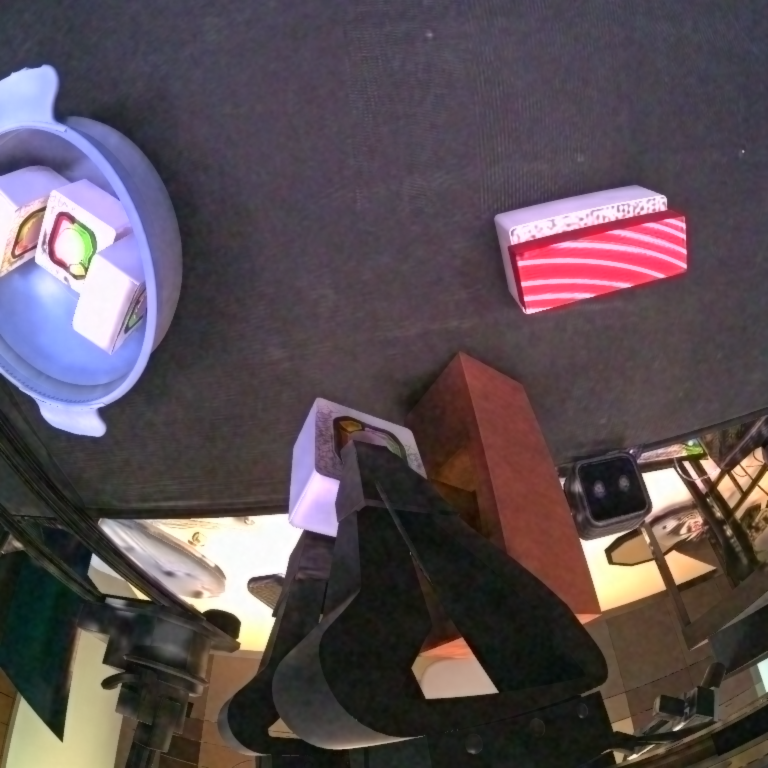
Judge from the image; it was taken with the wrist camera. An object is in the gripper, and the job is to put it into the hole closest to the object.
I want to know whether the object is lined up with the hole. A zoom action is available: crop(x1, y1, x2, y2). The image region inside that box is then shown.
crop(190, 390, 520, 720)
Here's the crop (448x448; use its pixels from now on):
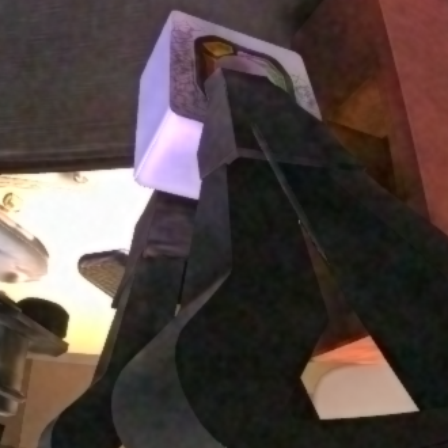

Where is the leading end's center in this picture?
x=294, y=131

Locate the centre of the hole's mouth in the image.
x=357, y=154

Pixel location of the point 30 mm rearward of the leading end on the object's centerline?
x=180, y=98

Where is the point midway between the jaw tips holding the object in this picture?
x=223, y=118

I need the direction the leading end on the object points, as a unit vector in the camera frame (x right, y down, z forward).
[0.88, 0.34, 0.32]

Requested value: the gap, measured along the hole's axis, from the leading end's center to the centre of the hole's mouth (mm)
21 mm

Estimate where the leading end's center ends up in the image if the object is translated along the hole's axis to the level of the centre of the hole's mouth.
x=361, y=153

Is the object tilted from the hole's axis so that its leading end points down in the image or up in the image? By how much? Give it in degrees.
Up, 3 deg

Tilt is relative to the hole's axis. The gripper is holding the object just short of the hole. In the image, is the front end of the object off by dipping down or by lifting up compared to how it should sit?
up

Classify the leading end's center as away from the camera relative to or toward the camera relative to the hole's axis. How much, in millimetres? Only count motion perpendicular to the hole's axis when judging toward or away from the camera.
Toward, 2 mm

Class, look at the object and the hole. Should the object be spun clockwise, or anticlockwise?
clockwise

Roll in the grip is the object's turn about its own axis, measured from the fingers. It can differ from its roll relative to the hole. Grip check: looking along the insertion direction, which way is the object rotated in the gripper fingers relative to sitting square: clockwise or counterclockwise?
Counterclockwise

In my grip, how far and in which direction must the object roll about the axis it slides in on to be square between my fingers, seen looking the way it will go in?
6° clockwise

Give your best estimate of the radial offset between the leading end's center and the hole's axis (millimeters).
2 mm
